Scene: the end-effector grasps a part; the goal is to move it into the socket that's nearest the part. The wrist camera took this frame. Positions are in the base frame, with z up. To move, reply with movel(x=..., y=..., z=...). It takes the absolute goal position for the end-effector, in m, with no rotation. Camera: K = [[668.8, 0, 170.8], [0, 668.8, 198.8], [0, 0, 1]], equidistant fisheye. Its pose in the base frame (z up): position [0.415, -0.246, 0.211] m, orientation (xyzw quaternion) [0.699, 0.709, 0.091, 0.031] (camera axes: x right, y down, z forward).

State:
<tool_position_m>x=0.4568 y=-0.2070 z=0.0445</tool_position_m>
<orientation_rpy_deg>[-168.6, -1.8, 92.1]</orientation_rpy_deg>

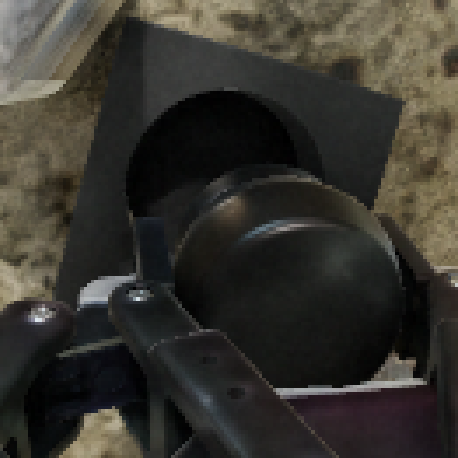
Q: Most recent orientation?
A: [-168.6, -1.8, 92.1]
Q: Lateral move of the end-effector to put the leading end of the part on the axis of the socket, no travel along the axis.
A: movel(x=0.4418, y=-0.2167, z=0.0445)
